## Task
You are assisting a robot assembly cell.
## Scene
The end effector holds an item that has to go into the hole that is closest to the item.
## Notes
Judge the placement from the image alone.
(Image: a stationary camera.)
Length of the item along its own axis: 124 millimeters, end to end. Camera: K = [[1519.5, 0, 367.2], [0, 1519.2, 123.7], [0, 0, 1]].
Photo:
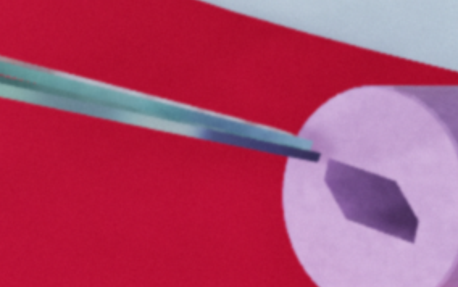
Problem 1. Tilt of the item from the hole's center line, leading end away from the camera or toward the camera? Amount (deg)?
3 degrees away

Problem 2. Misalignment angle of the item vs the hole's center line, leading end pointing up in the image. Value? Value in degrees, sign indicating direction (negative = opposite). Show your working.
Leading end at (298, 145)
30 mm back along its center line: (90, 96)
If it were straight, that would be at (77, 155)
The difference has a component of 58.1 px up in the image
At about 11.86 px/mm, that's 58.1 / 11.86 = 4.9 mm
Its back end leans asin(4.9 / 30) = 9° that way, so its leading end points down in the image
Final answer: -9

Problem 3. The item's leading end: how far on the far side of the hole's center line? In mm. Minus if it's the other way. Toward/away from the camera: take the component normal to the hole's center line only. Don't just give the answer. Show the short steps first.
Leading end at (298, 145), hole at (370, 200)
Gap along the axis ≈ 4.4 mm
Pushed straight in, it lands at (324, 144)
Its miss has a component of 41.6 px away from the camera
Scale that way ≈ 7.91 px/mm
Offset = 41.6 / 7.91 = 5.3 mm
Final answer: +5.3
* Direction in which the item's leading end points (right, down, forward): [0.54, 0.15, 0.83]
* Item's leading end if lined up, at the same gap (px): (344, 202)
